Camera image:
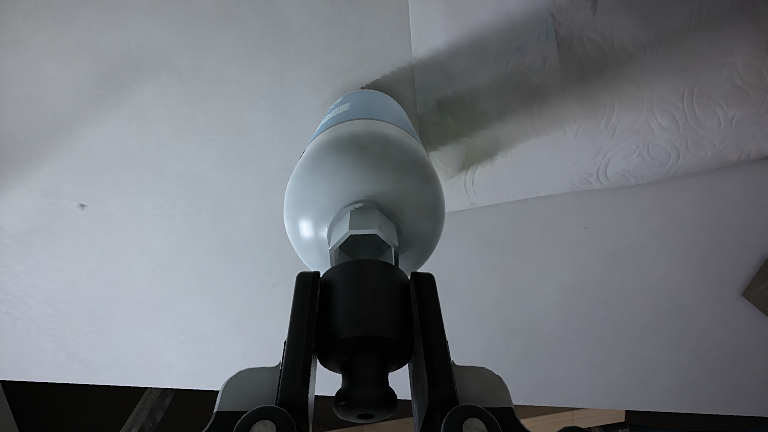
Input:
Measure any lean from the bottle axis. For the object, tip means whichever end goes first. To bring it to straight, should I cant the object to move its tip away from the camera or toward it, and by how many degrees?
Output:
Tip away from the camera, 24°

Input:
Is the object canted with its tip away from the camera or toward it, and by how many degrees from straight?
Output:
Tip toward the camera, 24°

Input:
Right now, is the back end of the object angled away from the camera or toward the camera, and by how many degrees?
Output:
Away from the camera, 24 degrees

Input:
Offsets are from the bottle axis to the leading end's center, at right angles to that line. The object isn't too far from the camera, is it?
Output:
Yes, it is.

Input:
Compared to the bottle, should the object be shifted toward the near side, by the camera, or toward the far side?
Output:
Toward the near side, 4.9 mm.

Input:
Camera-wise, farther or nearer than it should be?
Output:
Farther
